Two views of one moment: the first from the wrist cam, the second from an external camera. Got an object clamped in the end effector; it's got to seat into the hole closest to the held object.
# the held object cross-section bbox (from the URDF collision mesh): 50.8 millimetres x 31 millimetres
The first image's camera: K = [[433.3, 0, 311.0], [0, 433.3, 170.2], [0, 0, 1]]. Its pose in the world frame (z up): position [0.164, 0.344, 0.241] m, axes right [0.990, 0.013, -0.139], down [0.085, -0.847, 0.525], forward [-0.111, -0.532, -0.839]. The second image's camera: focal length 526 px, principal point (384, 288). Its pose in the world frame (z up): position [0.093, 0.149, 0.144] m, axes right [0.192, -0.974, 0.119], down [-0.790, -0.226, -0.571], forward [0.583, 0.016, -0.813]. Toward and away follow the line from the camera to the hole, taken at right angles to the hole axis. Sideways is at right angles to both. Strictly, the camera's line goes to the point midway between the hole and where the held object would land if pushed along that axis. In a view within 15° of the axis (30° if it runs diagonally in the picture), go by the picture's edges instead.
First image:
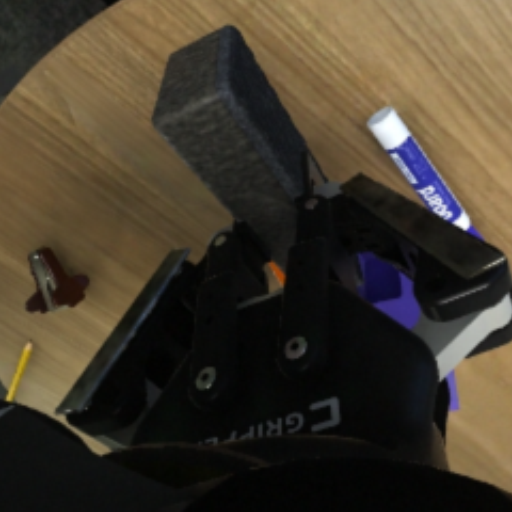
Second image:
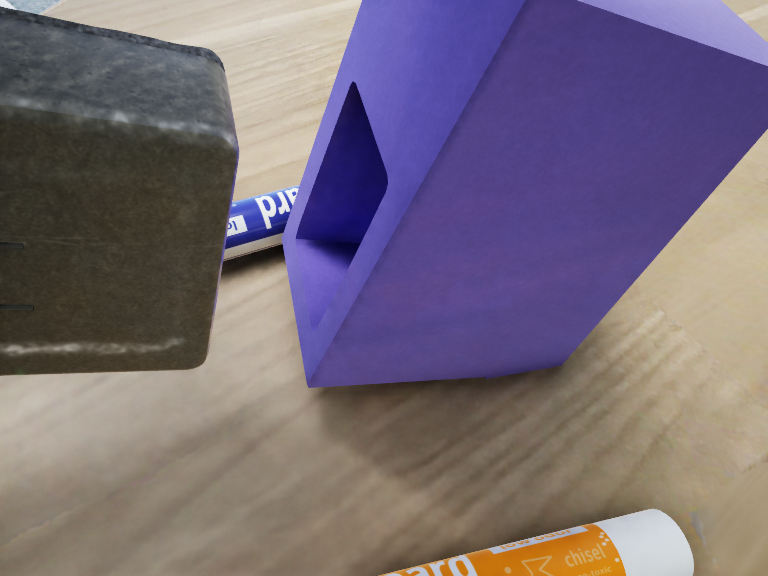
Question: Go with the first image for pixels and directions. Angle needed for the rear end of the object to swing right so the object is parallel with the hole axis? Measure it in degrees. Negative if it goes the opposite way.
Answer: -1
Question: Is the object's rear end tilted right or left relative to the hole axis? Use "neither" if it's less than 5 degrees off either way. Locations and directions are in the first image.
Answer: neither
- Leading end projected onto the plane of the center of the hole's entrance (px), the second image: (357, 231)
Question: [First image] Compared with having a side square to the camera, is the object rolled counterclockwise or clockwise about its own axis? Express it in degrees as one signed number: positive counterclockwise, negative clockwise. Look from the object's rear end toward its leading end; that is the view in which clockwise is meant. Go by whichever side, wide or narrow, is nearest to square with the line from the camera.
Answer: -20
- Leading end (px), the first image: (330, 255)
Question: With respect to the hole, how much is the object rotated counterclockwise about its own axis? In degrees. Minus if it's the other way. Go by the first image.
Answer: +10
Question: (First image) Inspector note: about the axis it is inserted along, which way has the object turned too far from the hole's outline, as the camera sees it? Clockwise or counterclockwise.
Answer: counterclockwise
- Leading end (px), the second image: (216, 221)
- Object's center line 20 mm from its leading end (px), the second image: (90, 211)
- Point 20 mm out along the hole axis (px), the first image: (358, 242)
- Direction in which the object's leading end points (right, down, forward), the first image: [0.41, 0.66, 0.63]
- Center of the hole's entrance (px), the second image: (331, 217)
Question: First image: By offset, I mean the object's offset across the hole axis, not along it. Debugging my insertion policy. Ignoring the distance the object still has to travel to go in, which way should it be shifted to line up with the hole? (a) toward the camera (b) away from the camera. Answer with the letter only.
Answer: b
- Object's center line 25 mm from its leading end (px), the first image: (311, 229)
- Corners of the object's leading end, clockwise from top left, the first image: (301, 231), (347, 212), (366, 285), (311, 305)
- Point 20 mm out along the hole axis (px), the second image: (243, 209)
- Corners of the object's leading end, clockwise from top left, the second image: (226, 53), (244, 143), (207, 370), (200, 266)
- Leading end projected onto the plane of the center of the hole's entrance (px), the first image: (349, 280)
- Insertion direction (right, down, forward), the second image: [0.90, 0.02, 0.43]
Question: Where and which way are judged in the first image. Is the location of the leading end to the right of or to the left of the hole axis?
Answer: Left
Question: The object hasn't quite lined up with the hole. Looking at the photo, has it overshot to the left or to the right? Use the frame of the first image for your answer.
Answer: It has overshot to the left.
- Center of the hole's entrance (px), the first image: (370, 261)
